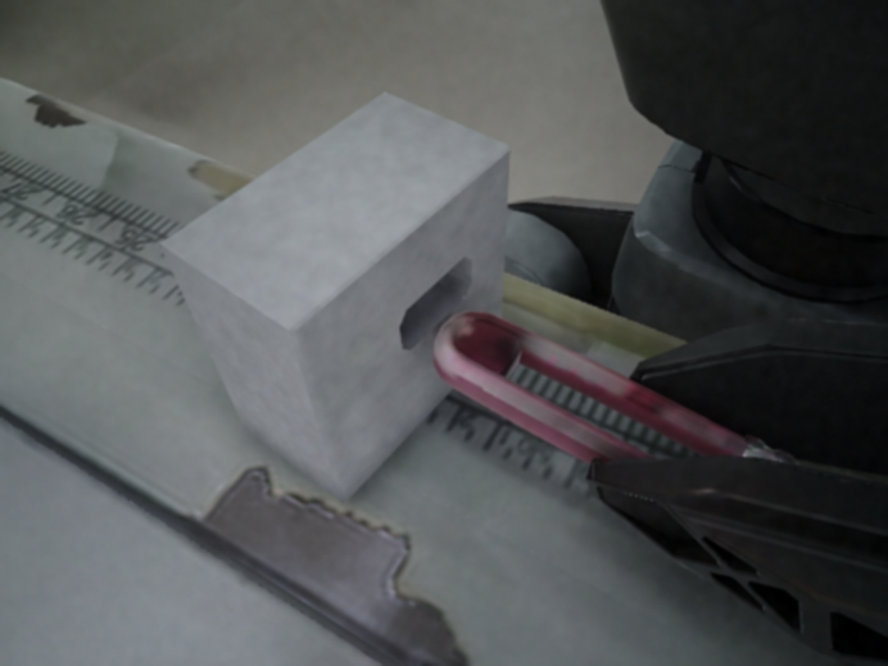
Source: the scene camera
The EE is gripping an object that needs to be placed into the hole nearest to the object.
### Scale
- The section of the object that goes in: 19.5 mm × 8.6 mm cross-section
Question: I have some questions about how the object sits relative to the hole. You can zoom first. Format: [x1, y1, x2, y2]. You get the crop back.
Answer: [240, 206, 700, 666]
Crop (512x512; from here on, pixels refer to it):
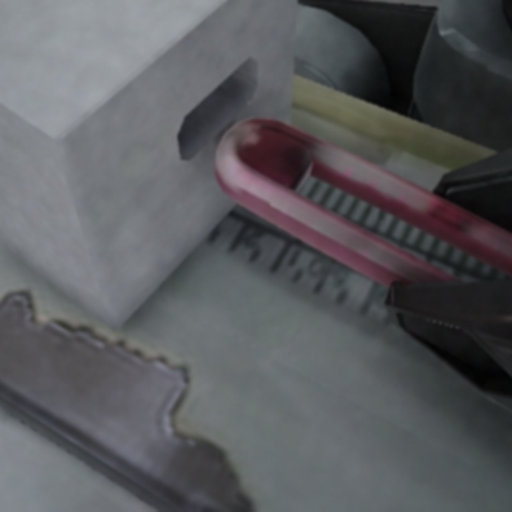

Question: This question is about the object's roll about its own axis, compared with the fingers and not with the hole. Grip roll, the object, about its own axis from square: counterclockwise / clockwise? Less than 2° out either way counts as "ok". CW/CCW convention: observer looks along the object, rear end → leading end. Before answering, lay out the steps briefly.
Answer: Across its leading end, its midline runs from (208, 160) to (239, 123)
Square in the fingers, that would run from (208, 162) to (239, 121)
So it's rolled about 6° clockwise
Answer: clockwise

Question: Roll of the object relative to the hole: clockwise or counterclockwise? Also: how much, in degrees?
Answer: 5° clockwise

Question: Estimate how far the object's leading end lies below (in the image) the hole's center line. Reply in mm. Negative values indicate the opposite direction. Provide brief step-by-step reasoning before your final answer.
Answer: Leading end at (224, 141), hole at (219, 108)
Gap along the axis ≈ 2.3 mm
Pushed straight in, it lands at (214, 135)
Its miss has a component of 25.8 px toward the bottom of the picture
Scale that way ≈ 5.34 px/mm
Offset = 25.8 / 5.34 = 4.8 mm
Answer: 4.8

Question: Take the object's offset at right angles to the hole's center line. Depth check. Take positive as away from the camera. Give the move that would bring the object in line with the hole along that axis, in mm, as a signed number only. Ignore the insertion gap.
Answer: -4.1

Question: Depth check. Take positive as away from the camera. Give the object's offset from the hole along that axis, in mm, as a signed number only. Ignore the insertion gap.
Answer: +4.1

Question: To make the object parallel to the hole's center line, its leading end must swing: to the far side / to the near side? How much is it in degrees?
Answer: 9° to the far side
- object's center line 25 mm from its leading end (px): (342, 203)
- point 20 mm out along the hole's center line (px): (308, 160)
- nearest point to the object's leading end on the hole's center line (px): (229, 114)
